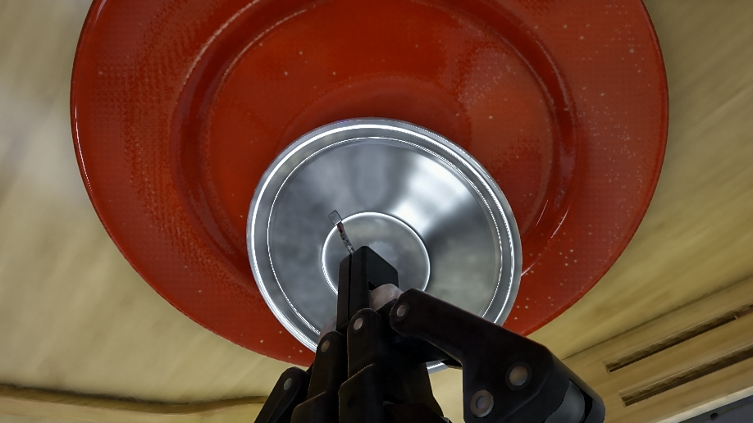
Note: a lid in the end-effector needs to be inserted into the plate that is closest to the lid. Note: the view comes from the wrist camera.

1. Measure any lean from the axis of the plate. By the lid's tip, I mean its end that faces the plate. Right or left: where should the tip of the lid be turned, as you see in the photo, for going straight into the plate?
left
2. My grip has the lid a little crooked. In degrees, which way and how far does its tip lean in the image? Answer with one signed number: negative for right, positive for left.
-14°
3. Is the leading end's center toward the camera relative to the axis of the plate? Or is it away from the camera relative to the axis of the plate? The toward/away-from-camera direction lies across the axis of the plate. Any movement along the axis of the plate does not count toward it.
away
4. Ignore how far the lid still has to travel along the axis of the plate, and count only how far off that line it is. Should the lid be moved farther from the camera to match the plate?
No
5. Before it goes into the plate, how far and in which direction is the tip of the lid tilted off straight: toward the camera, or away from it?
16° away from the camera
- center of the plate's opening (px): (385, 206)
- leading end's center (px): (380, 256)
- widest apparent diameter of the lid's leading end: 246 px
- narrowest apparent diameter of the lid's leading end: 218 px
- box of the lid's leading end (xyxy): [265, 133, 504, 358]
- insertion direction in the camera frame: [-0.07, -0.61, 0.79]
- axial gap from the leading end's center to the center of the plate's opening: 20.8 mm
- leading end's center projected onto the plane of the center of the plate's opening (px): (379, 228)
